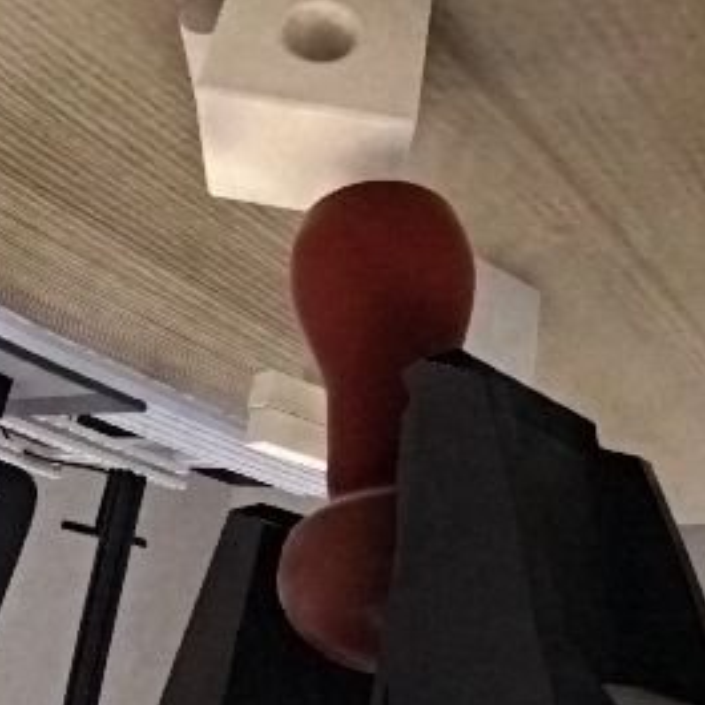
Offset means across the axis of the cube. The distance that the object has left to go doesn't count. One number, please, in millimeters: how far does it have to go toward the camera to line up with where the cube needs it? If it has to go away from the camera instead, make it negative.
-3.6 mm
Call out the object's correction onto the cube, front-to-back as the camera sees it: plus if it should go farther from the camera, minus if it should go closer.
+3.6 mm
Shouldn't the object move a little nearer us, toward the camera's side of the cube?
No
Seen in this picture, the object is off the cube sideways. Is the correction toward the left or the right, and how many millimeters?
Toward the left, 13.0 mm
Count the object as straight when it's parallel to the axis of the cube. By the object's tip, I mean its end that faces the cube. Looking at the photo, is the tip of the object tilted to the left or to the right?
To the left.
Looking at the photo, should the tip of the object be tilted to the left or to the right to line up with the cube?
To the right.
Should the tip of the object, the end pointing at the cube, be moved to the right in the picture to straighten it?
Yes
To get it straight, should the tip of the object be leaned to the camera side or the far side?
Lean it 13° to the camera side.
